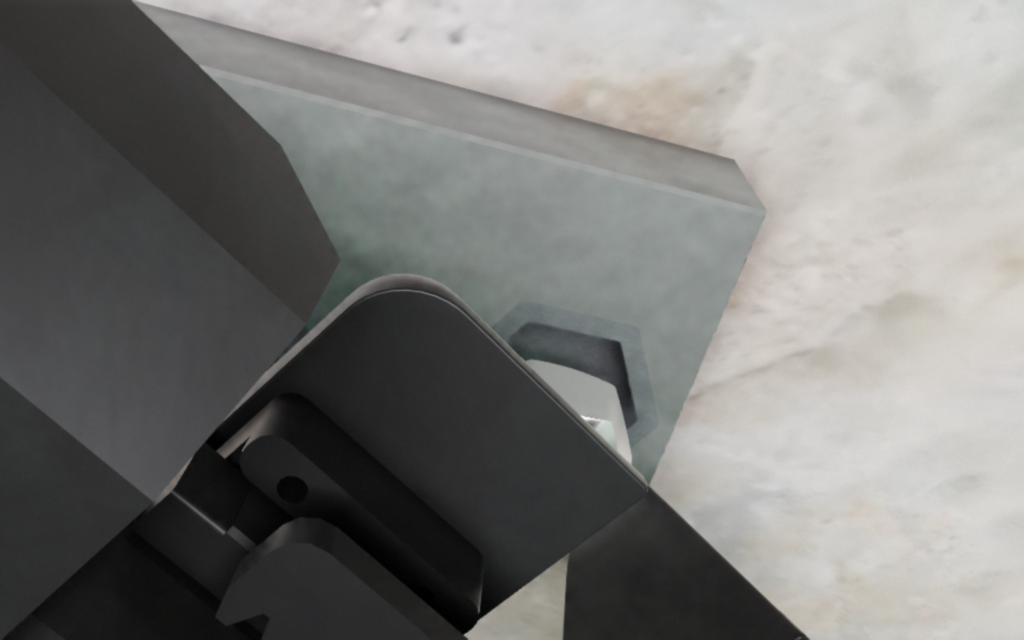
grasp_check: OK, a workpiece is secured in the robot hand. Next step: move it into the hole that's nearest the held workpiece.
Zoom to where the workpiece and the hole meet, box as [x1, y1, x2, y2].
[350, 190, 730, 570]
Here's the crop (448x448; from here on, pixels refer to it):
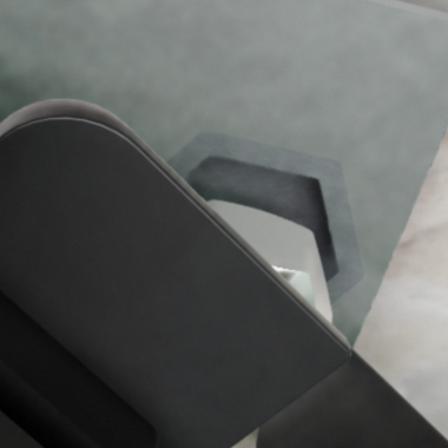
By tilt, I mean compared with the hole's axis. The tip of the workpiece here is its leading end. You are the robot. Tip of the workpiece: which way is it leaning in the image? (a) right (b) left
a
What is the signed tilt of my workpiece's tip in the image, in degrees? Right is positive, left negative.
10°
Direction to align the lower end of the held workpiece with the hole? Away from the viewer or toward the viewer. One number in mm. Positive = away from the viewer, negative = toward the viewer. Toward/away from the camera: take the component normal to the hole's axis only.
2.6
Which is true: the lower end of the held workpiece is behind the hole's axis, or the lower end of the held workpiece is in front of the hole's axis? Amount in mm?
in front, 2.6 mm
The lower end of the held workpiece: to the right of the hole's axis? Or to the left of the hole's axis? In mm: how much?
left, 0.4 mm
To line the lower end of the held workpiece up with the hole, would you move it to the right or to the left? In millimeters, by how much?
right, 0.4 mm
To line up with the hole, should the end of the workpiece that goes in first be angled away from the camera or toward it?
toward
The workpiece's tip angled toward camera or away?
away
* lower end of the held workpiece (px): [236, 279]
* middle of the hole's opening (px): [235, 249]
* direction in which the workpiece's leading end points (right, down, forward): [0.13, -0.48, 0.87]
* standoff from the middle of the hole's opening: 11.3 mm
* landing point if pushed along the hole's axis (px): [230, 234]
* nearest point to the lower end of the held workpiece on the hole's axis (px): [242, 295]
